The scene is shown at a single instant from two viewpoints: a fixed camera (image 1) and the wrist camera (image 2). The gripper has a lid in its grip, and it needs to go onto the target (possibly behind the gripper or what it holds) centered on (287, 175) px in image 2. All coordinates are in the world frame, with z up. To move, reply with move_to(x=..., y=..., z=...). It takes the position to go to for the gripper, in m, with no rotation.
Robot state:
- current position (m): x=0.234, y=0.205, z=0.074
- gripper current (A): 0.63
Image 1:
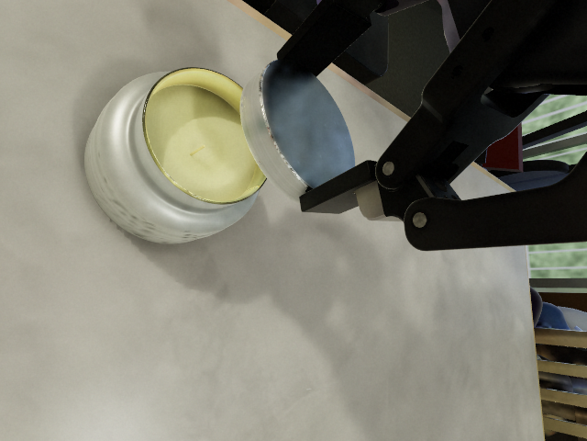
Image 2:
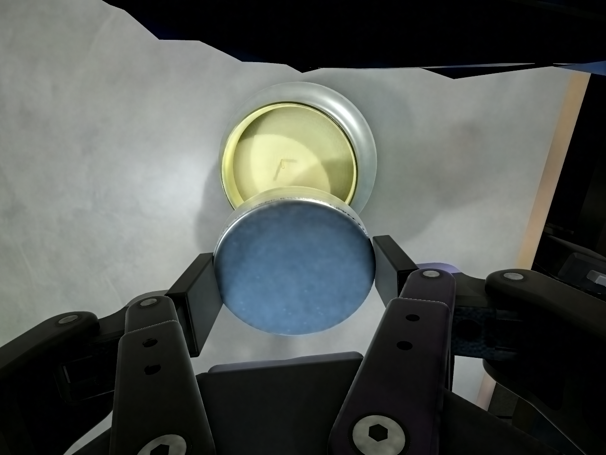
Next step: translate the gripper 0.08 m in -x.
move_to(x=0.154, y=0.205, z=0.074)
